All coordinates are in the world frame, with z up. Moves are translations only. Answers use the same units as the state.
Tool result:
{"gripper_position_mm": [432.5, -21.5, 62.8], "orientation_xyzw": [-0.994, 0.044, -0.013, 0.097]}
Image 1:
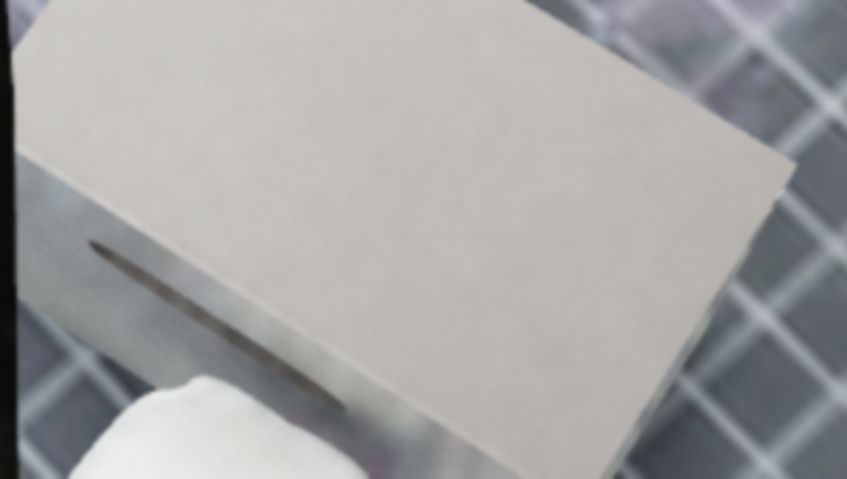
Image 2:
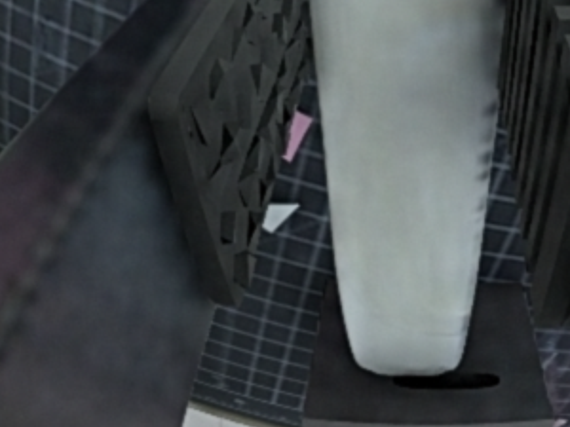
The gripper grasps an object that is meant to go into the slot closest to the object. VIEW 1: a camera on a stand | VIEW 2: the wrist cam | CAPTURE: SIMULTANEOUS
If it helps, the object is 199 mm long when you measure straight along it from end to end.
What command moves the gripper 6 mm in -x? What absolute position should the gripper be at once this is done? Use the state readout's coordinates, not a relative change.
[426.5, -21.5, 62.8]
